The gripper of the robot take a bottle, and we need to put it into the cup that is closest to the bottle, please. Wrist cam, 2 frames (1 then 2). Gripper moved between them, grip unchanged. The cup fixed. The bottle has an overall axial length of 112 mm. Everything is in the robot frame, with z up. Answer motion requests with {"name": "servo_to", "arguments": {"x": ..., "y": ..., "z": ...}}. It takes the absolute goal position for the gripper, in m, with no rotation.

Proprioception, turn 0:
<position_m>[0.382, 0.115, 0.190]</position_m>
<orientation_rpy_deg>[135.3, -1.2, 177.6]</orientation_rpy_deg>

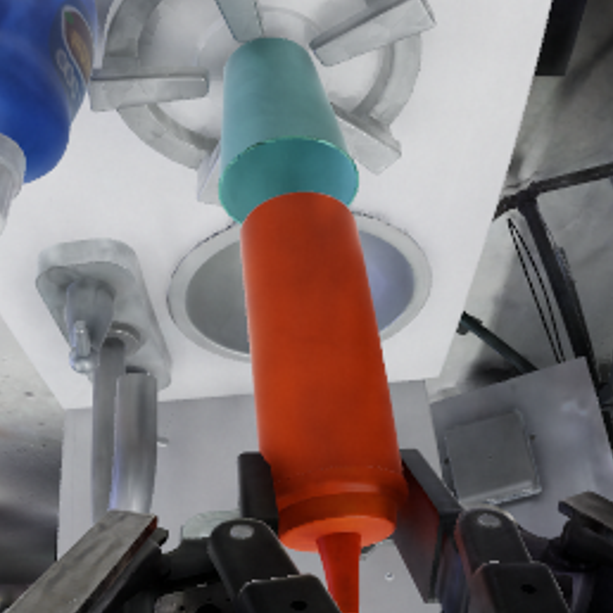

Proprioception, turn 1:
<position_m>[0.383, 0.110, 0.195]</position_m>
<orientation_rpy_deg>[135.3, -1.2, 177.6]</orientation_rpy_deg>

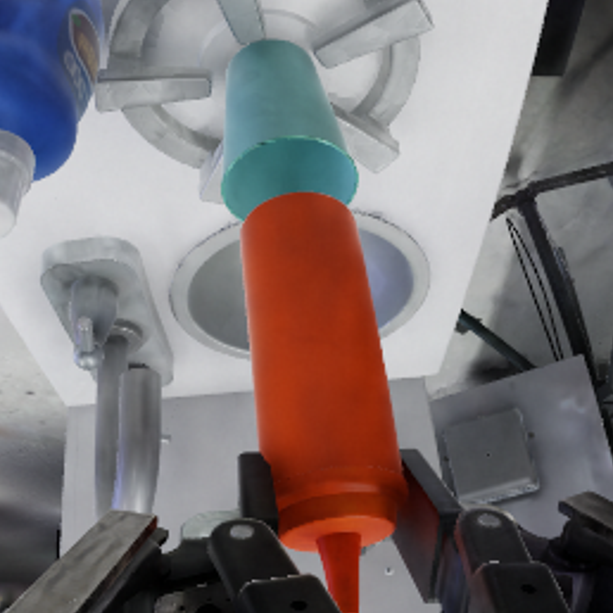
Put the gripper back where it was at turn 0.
{"name": "servo_to", "arguments": {"x": 0.382, "y": 0.115, "z": 0.190}}
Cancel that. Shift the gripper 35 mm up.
{"name": "servo_to", "arguments": {"x": 0.383, "y": 0.110, "z": 0.230}}
